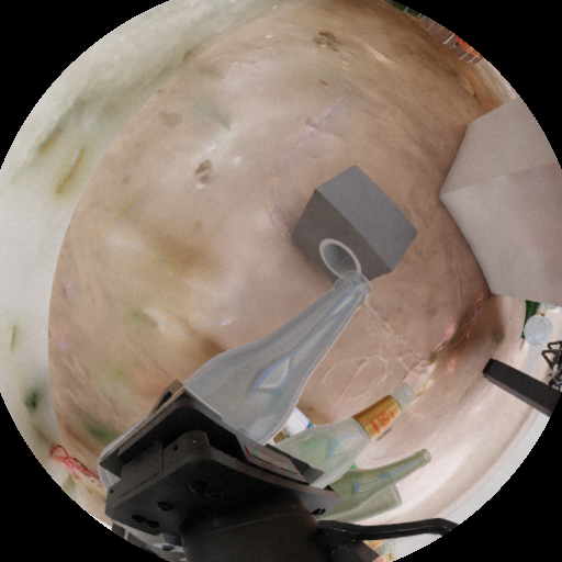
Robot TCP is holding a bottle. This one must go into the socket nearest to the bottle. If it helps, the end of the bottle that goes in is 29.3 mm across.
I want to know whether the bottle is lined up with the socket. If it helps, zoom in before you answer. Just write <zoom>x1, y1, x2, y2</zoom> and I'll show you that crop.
<zoom>280, 210, 440, 370</zoom>
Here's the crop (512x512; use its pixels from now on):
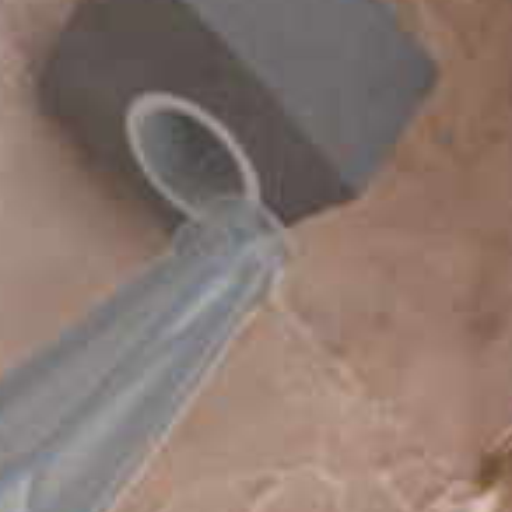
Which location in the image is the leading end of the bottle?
[253, 231]
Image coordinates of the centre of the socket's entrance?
[190, 164]
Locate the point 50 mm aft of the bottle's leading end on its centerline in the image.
[127, 368]
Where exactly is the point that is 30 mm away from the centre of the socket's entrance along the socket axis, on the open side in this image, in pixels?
[115, 238]
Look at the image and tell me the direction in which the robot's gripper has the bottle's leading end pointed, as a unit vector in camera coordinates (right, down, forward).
[0.72, -0.63, 0.29]
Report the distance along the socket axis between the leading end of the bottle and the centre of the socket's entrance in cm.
0.01 cm
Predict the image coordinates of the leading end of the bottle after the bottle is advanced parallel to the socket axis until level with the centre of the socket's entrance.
[254, 231]
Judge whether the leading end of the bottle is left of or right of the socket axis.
Right
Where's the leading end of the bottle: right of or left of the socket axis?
Right
